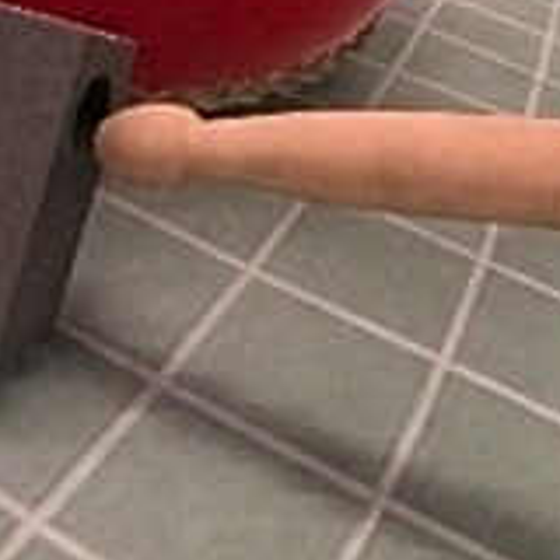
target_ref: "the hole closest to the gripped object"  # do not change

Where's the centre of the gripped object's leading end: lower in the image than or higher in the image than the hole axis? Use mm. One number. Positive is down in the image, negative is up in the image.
4.1

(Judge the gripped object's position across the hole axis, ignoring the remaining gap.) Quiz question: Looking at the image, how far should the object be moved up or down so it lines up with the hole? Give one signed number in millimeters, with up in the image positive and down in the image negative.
+4.1 mm

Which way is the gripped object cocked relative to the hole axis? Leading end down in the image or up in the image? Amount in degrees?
down, 14 degrees

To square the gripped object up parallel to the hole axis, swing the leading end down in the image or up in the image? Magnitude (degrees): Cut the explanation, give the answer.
up, 14 degrees

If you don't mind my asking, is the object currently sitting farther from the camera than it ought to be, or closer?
farther

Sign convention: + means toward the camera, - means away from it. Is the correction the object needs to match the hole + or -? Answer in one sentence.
The correction is +.

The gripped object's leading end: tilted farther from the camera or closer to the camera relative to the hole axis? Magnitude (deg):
farther, 9 degrees

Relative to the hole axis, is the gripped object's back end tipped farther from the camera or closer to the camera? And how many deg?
closer, 9 degrees

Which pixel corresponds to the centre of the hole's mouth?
[92, 114]

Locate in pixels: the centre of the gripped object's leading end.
[100, 142]

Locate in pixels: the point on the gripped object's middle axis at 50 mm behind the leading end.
[386, 163]

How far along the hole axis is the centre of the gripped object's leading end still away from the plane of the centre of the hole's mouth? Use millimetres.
2.2 mm

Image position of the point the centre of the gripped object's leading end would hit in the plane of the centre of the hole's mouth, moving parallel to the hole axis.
[89, 138]

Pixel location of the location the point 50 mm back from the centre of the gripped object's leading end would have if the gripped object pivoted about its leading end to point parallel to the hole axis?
[373, 239]
